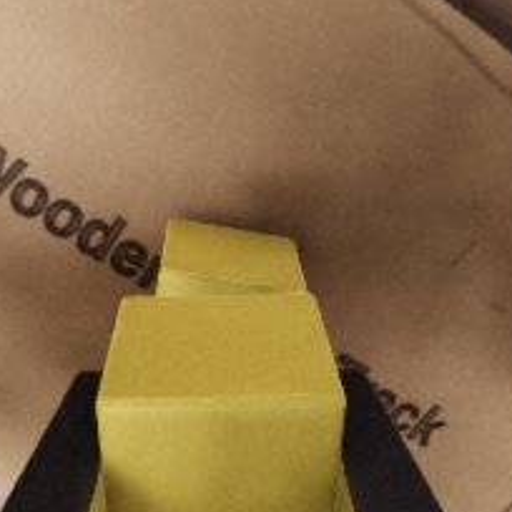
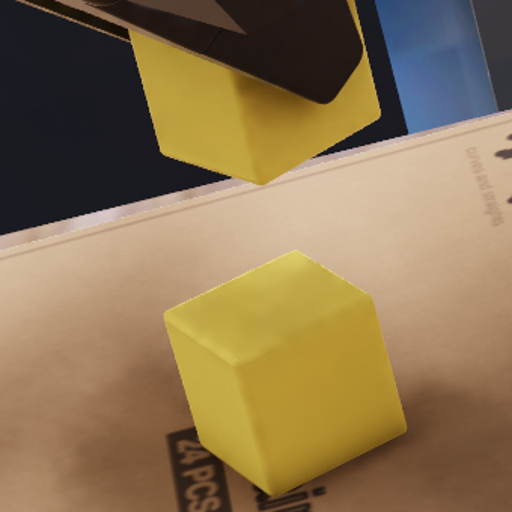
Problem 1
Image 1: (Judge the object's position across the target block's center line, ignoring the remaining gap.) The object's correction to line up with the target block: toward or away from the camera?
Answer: Away
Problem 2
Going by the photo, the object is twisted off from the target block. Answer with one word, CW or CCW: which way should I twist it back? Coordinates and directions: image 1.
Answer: CW
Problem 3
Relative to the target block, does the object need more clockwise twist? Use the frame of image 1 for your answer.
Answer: Yes.
